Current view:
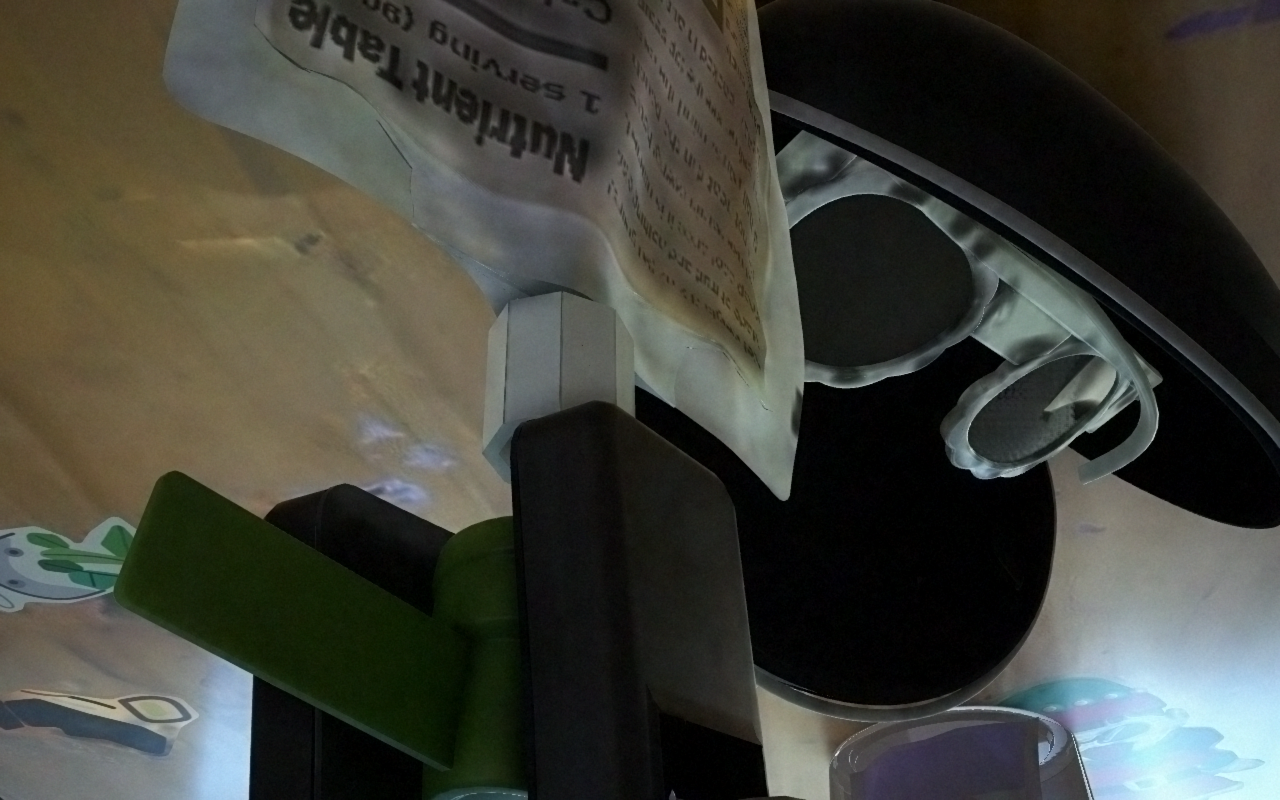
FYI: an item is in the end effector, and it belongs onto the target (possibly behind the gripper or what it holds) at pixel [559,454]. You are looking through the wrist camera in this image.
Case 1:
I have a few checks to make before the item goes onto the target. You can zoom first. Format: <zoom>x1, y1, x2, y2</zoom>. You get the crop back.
<zoom>300, 270, 830, 800</zoom>
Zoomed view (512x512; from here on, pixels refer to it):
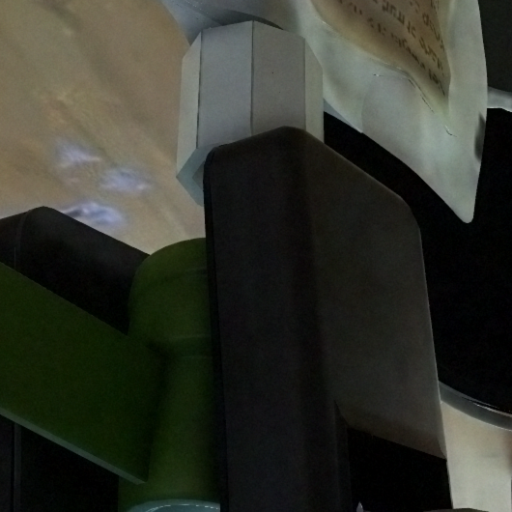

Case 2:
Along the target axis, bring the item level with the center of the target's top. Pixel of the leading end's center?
(247, 183)

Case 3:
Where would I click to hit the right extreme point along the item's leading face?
(357, 310)

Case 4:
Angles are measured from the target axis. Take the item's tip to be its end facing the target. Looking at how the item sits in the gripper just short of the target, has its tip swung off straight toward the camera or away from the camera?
Its tip has swung 2° away from the camera.

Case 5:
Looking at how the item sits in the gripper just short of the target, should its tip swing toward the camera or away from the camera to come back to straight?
Its tip should swing 2° toward the camera.

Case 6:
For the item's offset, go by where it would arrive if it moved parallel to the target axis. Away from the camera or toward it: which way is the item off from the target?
away

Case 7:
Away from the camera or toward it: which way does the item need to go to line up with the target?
toward

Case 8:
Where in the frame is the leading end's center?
(246, 295)

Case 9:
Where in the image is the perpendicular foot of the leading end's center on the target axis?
(249, 290)

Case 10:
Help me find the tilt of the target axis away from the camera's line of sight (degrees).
57

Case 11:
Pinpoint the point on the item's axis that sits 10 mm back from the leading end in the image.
(224, 407)

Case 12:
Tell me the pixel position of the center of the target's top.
(250, 178)

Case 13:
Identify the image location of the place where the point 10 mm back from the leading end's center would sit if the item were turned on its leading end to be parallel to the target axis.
(244, 410)

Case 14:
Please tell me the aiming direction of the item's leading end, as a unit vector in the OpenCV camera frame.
[0.12, -0.78, 0.61]

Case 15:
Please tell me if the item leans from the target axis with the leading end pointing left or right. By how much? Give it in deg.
9° right
